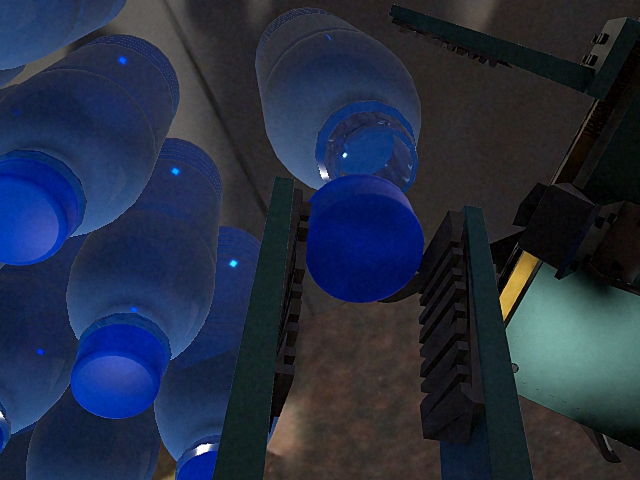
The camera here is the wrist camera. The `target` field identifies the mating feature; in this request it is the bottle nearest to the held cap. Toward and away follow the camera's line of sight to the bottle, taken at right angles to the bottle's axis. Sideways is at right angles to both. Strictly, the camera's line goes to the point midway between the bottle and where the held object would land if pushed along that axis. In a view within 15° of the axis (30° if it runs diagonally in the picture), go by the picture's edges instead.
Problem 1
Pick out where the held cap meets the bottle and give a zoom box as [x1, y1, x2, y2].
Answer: [210, 20, 480, 290]
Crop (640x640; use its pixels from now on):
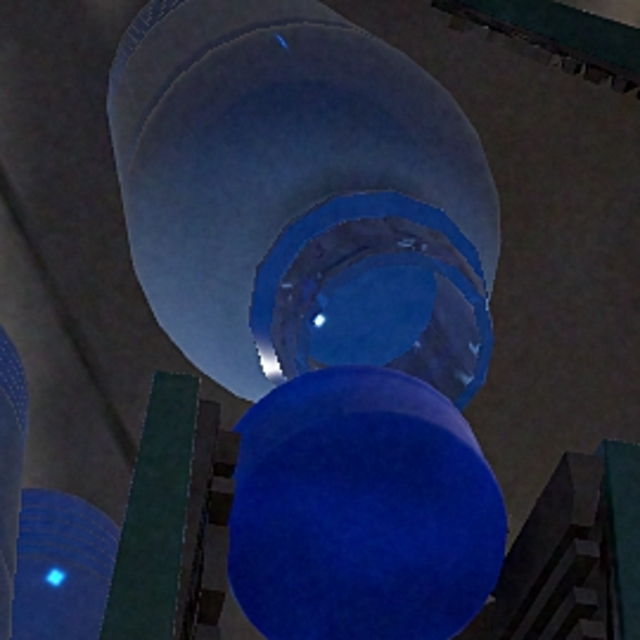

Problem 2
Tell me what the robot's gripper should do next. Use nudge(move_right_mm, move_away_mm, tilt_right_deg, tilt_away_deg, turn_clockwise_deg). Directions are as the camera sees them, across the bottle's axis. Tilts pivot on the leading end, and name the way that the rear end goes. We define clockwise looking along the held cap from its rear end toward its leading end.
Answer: nudge(12.4, -1.7, 1, -1, 0)
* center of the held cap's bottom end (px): (347, 494)
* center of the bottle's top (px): (395, 349)
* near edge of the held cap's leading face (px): (283, 382)
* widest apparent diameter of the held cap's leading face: 277 px
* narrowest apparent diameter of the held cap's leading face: 246 px
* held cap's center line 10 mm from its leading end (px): (363, 537)
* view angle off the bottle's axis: 22°
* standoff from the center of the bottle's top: 25.4 mm
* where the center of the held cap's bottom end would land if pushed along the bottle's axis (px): (310, 410)
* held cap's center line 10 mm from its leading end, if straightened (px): (365, 535)
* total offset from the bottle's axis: 12.6 mm
